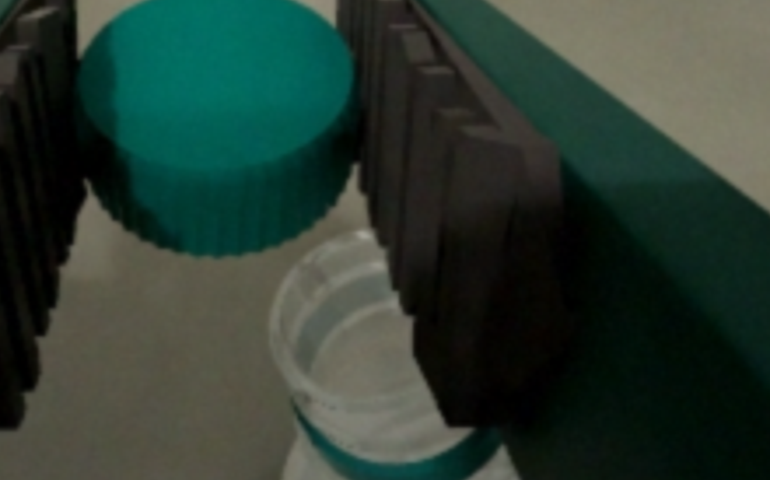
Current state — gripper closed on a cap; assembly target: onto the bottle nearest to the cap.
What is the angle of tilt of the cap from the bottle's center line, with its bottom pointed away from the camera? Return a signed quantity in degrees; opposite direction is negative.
+18
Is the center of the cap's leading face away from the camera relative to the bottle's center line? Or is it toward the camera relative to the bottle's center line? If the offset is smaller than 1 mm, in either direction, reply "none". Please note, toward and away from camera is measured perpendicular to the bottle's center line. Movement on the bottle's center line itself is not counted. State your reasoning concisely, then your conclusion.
Bottom at [217, 137], bottle at [366, 303]
Gap along the axis ≈ 30.4 mm
Pushed straight on, it lands at [304, 310]
Its miss has a component of 20.3 px away from the camera
Scale that way ≈ 6.13 px/mm
Offset = 20.3 / 6.13 = 3.3 mm
Answer: away
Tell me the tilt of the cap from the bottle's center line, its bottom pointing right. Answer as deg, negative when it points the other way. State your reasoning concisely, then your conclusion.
Bottom at [217, 137]
10 mm back along its center line: [214, 75]
If it were straight, that would be at [183, 69]
The difference has a component of 26.0 px right
At about 8.95 px/mm, that's 26.0 / 8.95 = 2.9 mm
Its back end leans asin(2.9 / 10) = 17° that way, so its bottom points left
Answer: -17
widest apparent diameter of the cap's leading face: 271 px
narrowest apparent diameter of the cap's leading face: 207 px
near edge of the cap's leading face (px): [250, 255]
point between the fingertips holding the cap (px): [210, 39]
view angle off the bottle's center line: 42 degrees
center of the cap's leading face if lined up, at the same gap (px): [284, 122]
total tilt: 25 degrees
